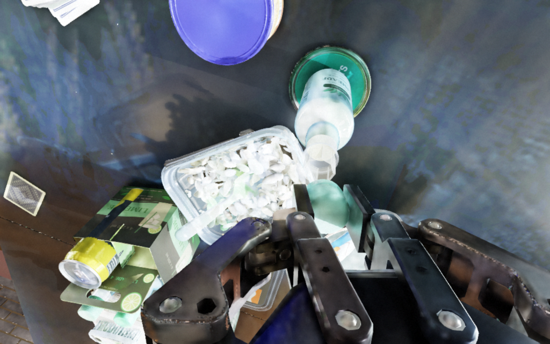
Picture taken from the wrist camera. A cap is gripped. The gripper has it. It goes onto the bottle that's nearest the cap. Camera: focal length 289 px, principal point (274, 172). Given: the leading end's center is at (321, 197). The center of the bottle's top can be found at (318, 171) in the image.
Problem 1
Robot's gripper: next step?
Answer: Swing the cap's back end 11° to the left and 13° further from the camera, pivoting on its leading end. Shift the cap 3 mm to the left and 9 mm nearer to the camera. Then guide it straight on.
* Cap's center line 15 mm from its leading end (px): (325, 209)
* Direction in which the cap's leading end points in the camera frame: [-0.01, -0.37, 0.93]
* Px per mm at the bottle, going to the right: 1.6
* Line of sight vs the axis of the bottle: 34°
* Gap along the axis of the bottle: 15 mm
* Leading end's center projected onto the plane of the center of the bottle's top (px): (322, 183)
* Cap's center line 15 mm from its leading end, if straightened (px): (320, 214)
